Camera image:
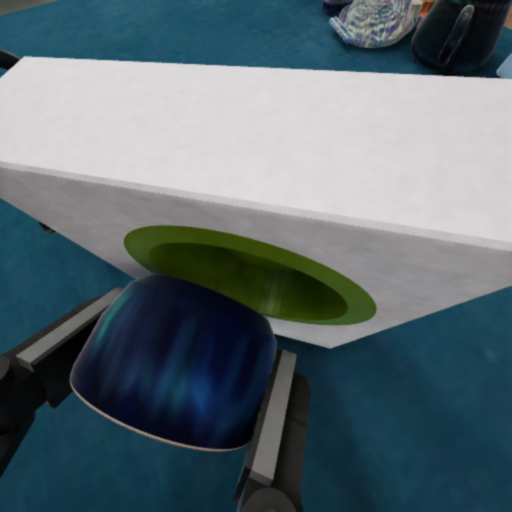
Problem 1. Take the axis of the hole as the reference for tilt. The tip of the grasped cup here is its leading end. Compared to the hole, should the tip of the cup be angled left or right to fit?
Left.

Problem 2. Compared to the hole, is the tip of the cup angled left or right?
Right.

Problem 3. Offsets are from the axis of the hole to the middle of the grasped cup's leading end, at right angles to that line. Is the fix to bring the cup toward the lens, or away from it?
Toward the lens, 17.3 mm.

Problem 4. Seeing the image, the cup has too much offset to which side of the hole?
The left

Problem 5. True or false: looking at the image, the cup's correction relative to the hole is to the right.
True

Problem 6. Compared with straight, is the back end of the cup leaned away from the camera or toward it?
Away from the camera

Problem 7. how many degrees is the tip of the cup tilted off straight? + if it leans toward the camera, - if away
+2°
